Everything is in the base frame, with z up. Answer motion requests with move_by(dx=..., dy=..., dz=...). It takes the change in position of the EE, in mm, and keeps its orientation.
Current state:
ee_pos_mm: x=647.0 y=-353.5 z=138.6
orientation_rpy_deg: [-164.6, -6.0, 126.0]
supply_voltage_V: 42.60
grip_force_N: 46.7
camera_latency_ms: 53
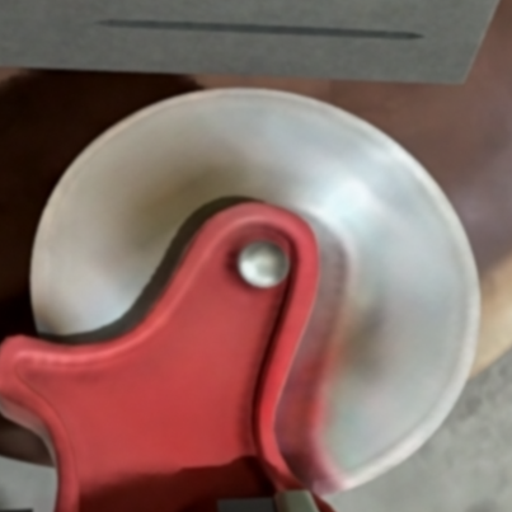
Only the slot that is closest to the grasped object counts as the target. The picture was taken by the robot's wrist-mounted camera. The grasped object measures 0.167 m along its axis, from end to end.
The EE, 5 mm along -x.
move_by(dx=-5.0, dy=0.0, dz=0.0)

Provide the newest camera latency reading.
53 ms
